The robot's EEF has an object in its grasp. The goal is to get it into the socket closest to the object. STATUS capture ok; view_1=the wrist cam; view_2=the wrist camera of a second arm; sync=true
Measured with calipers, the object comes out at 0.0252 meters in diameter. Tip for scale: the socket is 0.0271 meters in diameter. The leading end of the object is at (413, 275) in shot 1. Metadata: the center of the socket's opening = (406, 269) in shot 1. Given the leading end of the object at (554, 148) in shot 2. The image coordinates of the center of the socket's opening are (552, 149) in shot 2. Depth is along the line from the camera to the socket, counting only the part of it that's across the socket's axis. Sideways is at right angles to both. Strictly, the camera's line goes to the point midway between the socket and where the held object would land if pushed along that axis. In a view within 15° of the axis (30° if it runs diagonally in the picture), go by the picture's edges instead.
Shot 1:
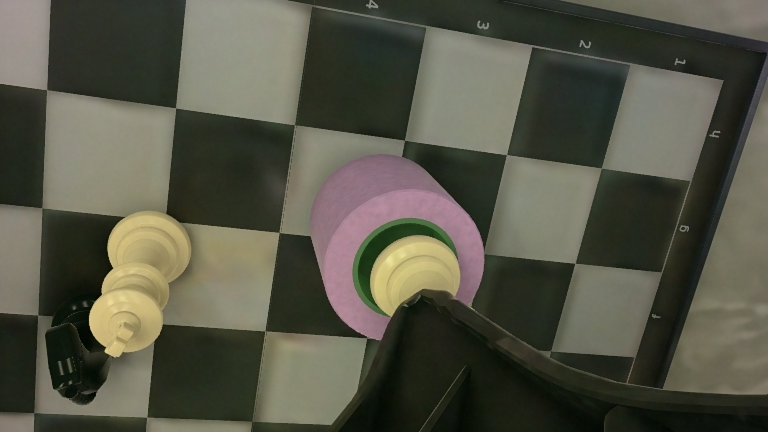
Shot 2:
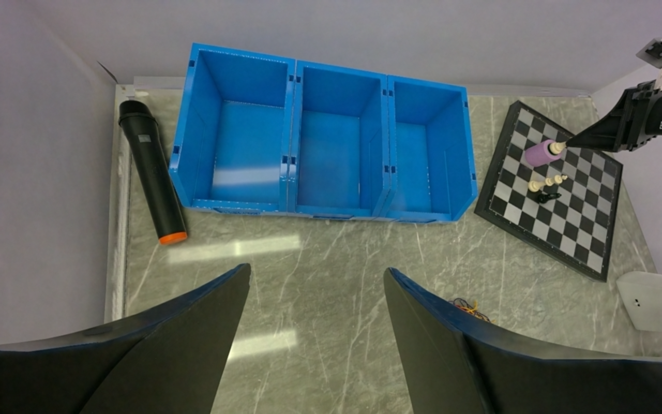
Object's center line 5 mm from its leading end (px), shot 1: (418, 283)
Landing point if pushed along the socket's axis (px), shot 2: (553, 148)
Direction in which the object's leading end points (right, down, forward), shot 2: [-0.22, 0.22, 0.95]
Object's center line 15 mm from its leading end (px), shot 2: (562, 145)
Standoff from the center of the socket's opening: 1.1 mm
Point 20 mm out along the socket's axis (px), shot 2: (563, 145)

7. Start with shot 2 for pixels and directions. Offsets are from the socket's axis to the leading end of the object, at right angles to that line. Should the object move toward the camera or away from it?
toward

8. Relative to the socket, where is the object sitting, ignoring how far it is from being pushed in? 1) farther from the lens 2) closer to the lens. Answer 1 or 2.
1
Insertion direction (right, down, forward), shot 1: [-0.19, -0.32, 0.93]
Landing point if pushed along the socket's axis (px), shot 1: (412, 273)
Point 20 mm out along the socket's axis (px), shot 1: (423, 300)
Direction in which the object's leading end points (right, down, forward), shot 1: [-0.22, -0.36, 0.91]

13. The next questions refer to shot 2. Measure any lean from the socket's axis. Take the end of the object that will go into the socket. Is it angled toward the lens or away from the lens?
Toward the lens

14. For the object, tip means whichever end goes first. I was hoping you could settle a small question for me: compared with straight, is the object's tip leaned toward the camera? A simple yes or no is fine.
Yes
